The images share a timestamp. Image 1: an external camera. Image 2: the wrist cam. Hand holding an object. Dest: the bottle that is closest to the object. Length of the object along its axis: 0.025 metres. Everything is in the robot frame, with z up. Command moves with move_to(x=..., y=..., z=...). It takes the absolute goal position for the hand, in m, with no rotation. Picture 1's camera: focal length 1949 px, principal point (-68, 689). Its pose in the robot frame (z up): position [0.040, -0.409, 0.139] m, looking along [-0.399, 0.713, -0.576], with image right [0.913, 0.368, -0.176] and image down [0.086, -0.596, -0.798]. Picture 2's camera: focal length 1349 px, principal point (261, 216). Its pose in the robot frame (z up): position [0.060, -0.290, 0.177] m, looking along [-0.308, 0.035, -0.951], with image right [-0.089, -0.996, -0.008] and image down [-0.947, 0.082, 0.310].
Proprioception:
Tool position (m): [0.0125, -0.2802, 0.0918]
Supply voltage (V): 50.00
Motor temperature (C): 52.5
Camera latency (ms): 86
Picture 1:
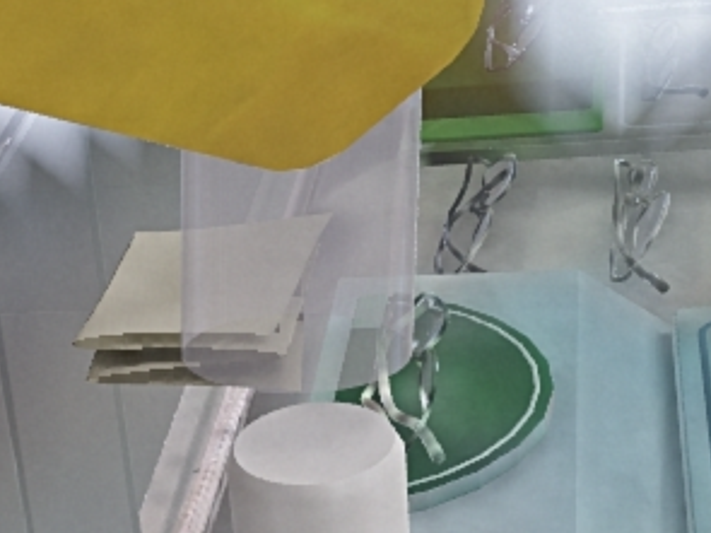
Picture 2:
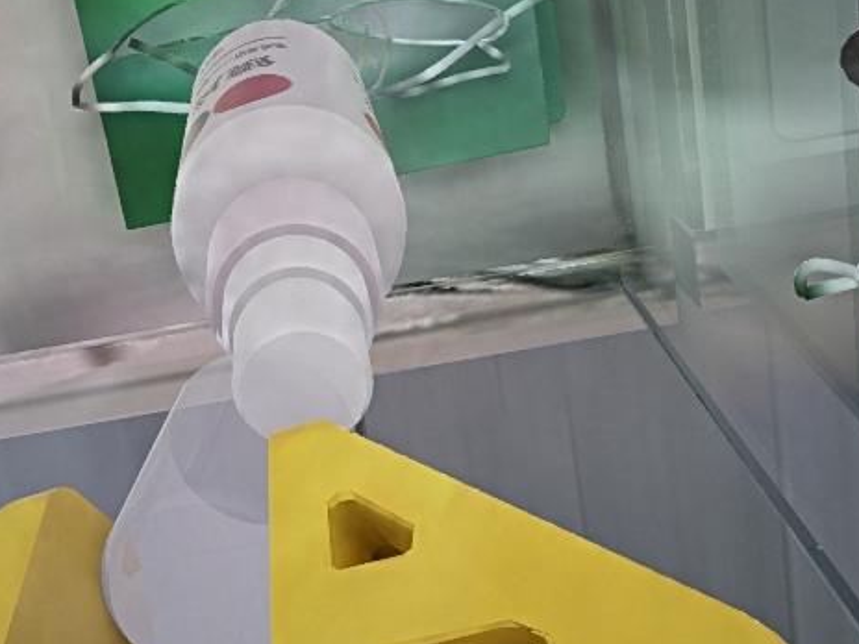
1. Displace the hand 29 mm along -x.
move_to(x=-0.0165, y=-0.2802, z=0.0918)
